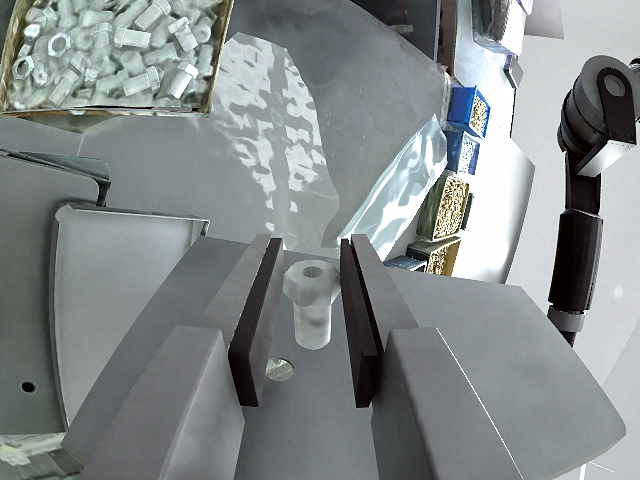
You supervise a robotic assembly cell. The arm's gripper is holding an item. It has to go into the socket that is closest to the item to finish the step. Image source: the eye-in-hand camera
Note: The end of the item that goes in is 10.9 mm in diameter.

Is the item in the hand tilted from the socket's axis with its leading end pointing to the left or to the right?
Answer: Right
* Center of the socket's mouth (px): (278, 369)
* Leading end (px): (312, 338)
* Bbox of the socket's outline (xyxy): [263, 357, 294, 381]
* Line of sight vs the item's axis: 45.3°
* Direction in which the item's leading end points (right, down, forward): [-0.01, 0.90, 0.44]
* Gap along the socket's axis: 20.2 mm
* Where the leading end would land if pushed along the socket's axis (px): (303, 376)
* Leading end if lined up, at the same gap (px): (285, 330)
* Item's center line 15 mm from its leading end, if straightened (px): (321, 301)
